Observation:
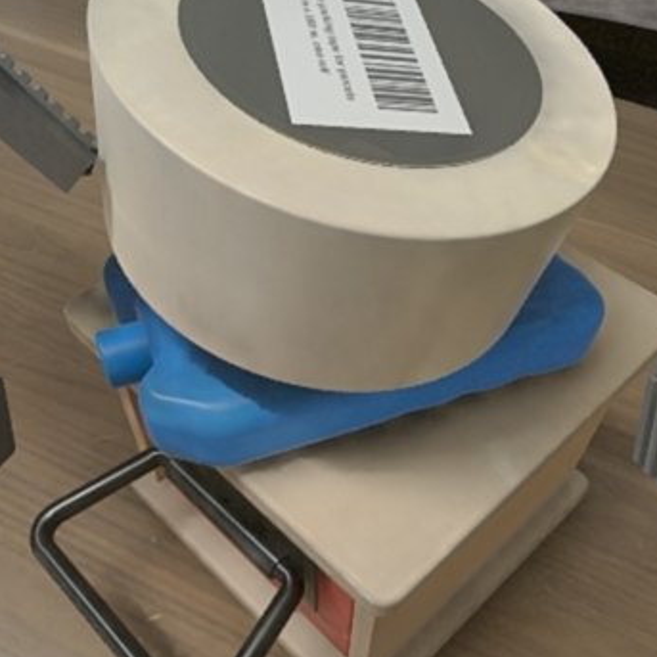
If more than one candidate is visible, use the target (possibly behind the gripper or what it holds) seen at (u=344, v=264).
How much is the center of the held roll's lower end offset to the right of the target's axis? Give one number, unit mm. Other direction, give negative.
-6.0
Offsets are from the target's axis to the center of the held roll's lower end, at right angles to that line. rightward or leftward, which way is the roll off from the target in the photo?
leftward
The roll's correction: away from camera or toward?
Toward the camera.
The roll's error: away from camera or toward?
Away from the camera.
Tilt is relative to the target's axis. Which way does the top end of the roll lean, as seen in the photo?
Right
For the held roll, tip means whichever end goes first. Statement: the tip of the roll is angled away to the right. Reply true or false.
false
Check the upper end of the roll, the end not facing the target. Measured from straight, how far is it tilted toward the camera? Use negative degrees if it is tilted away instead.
3°
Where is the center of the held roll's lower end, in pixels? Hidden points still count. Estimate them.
(324, 216)
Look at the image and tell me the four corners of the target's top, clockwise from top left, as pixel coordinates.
(99, 233), (478, 148), (607, 297), (157, 424)
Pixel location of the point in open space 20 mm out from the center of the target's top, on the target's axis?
(346, 205)
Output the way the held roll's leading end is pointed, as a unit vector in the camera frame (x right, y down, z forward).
[-0.18, 0.51, 0.84]
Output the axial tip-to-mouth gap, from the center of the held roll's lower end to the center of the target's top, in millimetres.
15.1 mm
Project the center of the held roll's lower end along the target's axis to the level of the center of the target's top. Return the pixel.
(323, 259)
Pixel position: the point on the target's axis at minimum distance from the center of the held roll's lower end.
(346, 221)
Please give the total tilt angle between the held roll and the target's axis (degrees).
11 degrees
